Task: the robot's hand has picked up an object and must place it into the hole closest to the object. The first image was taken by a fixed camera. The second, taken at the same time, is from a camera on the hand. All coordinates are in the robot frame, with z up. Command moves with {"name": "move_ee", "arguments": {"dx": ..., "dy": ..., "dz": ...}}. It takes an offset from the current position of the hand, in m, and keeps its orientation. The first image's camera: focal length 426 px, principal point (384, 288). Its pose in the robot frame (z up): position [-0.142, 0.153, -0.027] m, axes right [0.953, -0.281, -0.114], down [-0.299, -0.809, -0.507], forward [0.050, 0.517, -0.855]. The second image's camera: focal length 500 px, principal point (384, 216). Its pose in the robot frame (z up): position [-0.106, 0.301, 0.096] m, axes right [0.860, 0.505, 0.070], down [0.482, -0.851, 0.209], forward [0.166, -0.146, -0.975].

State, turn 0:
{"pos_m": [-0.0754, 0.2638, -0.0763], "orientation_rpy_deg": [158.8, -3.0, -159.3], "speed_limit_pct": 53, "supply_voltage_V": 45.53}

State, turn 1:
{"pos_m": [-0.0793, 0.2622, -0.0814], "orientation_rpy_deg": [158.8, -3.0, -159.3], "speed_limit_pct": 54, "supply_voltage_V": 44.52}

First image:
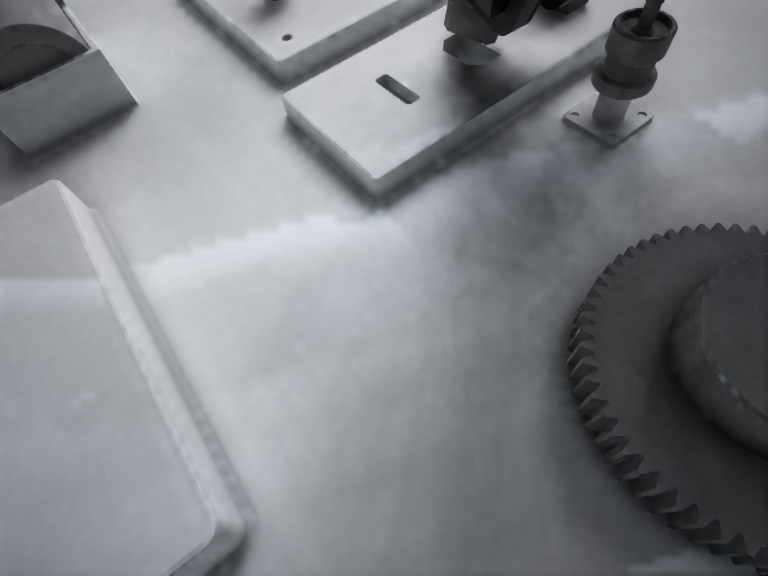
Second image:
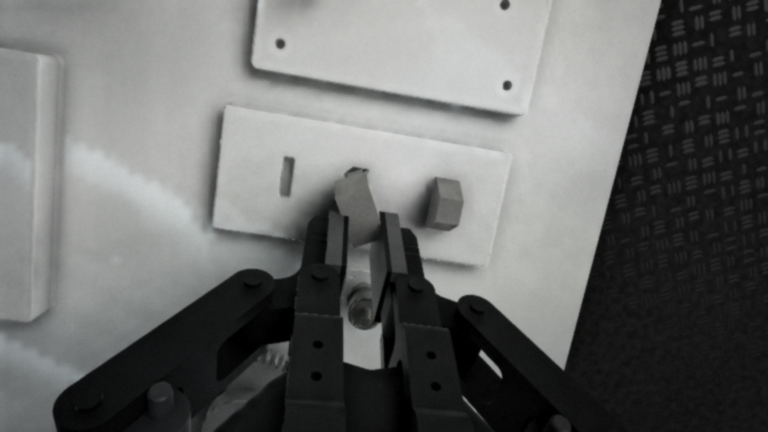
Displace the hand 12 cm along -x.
{"name": "move_ee", "arguments": {"dx": -0.1200, "dy": 0.0000, "dz": 0.0000}}

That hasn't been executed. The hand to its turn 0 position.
{"name": "move_ee", "arguments": {"dx": 0.0039, "dy": 0.0016, "dz": 0.0051}}

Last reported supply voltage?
44.52 V
